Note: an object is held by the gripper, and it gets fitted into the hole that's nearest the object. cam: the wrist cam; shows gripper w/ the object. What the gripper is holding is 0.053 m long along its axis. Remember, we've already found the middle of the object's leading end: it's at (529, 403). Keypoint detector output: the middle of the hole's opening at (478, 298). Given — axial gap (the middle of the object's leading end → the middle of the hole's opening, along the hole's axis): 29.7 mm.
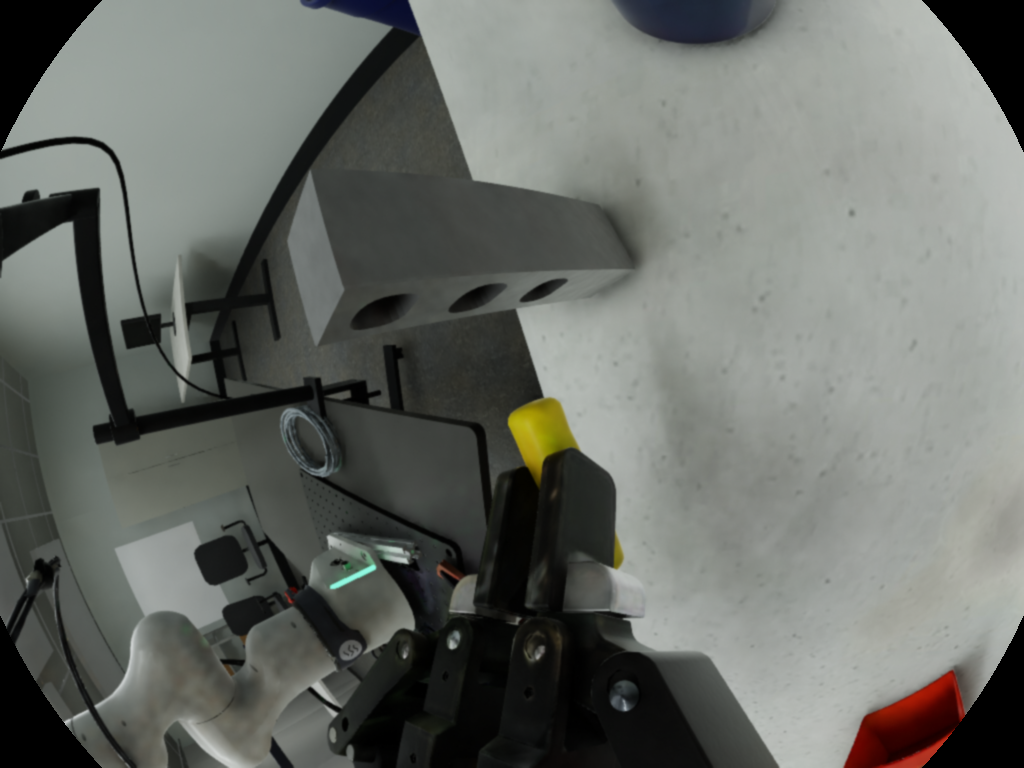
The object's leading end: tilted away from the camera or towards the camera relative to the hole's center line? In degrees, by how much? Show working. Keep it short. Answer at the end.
If it were straight, the object would be seen about 89° from end-on
It's seen about 94° from end-on
Its rear end leans 94 - 89 = 5° away from the camera, so its leading end points towards the camera
Answer: 5 deg towards
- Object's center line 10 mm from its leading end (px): (545, 439)
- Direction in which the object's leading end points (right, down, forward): [-0.41, -0.91, 0.00]
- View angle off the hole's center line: 72 deg
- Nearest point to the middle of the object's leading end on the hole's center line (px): (526, 404)
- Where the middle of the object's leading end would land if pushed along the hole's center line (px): (482, 300)
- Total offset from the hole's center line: 3.6 mm
